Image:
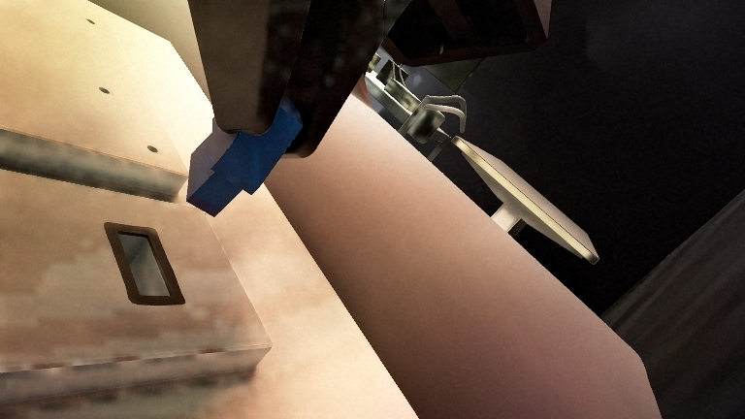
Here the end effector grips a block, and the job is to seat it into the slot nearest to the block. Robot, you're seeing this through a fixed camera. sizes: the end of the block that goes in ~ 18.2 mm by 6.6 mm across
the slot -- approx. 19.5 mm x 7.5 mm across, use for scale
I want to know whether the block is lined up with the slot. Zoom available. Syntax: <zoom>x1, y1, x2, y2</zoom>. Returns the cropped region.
<zoom>0, 10, 370, 380</zoom>
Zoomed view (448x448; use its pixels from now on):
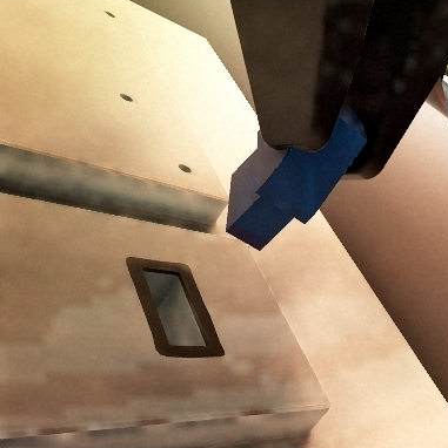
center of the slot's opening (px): (175, 305)
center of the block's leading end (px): (245, 211)
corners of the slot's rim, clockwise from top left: (141, 266), (180, 271), (210, 346), (169, 345)
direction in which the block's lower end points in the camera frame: [-0.73, 0.63, 0.26]
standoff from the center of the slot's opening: 0.022 m
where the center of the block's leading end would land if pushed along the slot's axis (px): (186, 297)
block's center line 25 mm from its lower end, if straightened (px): (322, 97)
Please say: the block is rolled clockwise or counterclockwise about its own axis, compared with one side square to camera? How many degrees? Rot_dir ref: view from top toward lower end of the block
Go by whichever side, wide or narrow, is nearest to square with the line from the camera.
counterclockwise, 21°
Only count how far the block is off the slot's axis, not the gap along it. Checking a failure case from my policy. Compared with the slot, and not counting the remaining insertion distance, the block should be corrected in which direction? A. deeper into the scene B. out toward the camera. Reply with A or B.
B
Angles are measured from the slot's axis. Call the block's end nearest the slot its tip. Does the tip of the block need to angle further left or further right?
Further right
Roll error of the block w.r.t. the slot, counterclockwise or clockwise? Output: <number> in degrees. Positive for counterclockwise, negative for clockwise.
-21
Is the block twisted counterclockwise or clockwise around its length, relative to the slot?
clockwise
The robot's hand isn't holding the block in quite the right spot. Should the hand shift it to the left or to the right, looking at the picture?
It should shift it to the left.
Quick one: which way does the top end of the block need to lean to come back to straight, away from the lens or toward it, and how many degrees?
Away from the lens, 2°
